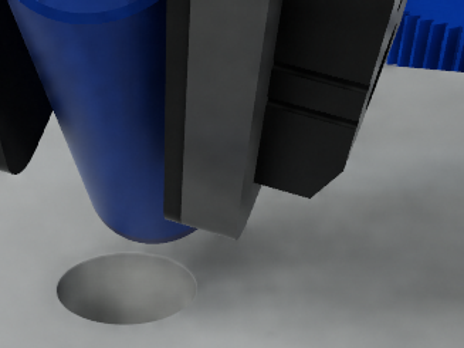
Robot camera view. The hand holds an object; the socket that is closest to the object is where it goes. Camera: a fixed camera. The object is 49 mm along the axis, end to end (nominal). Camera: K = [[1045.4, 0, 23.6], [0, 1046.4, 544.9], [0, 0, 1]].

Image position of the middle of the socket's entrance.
[126, 286]
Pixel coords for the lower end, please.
[157, 175]
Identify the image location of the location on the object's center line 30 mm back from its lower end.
[128, 43]
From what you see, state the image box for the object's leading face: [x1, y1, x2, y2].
[88, 105, 229, 245]
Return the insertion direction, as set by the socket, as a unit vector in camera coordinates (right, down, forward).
[0.06, 0.72, 0.69]
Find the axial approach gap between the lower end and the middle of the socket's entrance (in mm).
13.0 mm
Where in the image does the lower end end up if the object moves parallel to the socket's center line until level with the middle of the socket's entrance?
[155, 277]
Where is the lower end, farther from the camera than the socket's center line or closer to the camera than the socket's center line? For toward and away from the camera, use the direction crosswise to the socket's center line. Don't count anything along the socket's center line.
farther
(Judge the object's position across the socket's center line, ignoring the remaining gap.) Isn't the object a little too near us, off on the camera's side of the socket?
No
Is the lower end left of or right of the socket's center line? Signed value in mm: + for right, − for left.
+3.5
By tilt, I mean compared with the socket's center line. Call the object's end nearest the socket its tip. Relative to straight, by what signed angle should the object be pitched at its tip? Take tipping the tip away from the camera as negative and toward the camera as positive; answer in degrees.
+44°
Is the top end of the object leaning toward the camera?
Yes
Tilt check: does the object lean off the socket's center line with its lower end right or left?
right
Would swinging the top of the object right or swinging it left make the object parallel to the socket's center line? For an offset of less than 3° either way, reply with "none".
right
